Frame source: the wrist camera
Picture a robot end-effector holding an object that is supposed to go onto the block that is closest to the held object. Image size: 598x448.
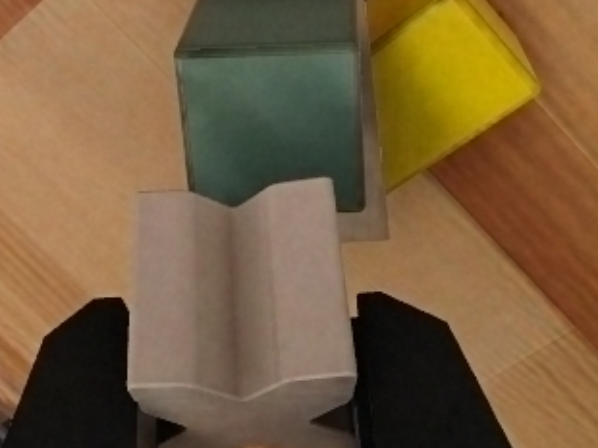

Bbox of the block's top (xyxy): [171, 43, 366, 217]
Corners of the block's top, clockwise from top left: (171, 49), (359, 43), (366, 216), (189, 217)
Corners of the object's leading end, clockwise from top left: (132, 189), (332, 174), (336, 274), (162, 285)
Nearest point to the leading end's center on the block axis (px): (257, 235)
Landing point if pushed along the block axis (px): (256, 133)
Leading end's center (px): (240, 234)

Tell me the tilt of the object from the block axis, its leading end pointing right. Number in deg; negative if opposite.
-10

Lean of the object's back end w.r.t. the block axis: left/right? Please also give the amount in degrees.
10° right
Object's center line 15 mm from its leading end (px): (245, 345)

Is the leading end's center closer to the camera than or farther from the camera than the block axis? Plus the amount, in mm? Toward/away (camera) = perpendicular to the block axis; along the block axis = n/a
0.3 mm farther

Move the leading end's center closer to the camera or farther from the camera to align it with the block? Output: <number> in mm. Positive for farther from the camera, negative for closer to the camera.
-0.3

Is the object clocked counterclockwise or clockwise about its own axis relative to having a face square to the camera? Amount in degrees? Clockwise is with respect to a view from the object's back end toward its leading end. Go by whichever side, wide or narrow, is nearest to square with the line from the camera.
4° counterclockwise

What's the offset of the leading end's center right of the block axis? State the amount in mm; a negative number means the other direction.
-2.2

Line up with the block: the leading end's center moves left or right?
Right

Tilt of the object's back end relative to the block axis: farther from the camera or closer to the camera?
Farther

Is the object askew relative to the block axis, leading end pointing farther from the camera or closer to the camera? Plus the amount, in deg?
27° closer
